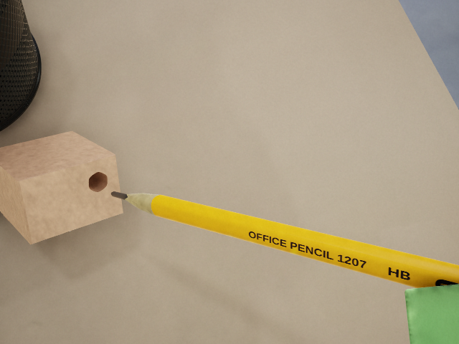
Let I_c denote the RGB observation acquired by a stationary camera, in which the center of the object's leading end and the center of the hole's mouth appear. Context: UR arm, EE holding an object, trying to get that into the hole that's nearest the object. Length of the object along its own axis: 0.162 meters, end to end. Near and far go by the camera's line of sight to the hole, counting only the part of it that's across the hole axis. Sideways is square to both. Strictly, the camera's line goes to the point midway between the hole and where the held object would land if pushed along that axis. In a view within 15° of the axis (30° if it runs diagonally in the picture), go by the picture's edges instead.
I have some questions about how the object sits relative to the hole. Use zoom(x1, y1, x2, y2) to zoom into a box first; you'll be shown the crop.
zoom(60, 140, 170, 250)
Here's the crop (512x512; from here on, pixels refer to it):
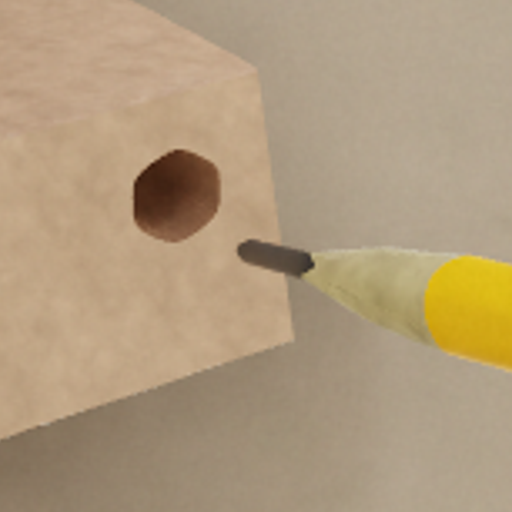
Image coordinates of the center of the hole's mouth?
(176, 196)
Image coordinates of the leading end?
(240, 249)
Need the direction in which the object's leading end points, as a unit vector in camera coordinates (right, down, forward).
[-0.75, -0.13, 0.65]
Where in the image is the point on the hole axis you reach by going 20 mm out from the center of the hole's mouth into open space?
(288, 269)
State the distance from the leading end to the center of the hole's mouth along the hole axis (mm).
18 mm
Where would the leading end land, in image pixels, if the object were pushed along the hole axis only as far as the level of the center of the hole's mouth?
(139, 181)
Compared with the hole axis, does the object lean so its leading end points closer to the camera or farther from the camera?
Closer
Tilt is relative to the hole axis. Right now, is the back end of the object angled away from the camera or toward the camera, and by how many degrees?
Away from the camera, 4 degrees
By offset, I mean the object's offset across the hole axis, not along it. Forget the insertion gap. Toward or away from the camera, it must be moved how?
Away from the camera
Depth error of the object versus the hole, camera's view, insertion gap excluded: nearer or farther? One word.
nearer
